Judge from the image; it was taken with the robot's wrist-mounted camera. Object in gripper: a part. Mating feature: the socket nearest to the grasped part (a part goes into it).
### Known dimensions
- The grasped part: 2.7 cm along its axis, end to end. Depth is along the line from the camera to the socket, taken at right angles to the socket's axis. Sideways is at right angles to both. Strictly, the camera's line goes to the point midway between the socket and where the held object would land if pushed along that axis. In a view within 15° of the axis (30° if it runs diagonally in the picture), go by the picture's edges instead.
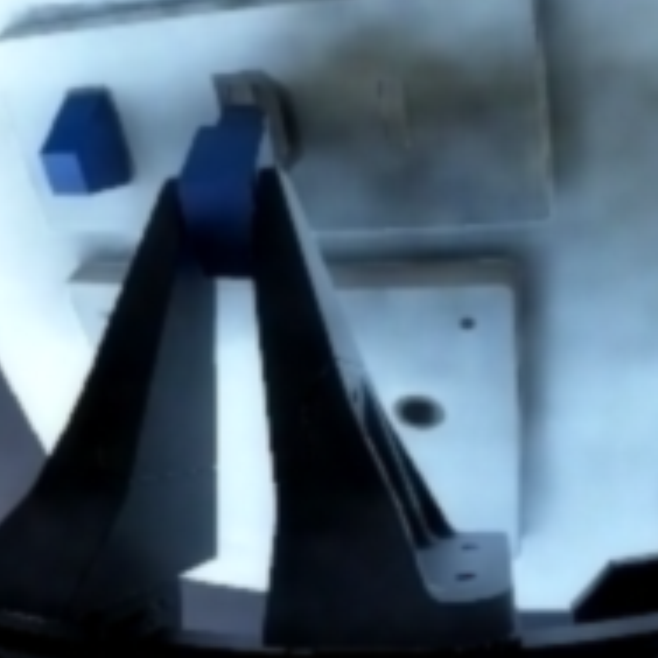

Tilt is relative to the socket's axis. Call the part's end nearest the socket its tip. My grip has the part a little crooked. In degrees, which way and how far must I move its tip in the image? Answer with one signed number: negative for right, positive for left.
-10°
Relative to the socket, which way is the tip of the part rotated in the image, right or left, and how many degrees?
Left, 10 degrees
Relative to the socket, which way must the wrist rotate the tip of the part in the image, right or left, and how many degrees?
Right, 10 degrees
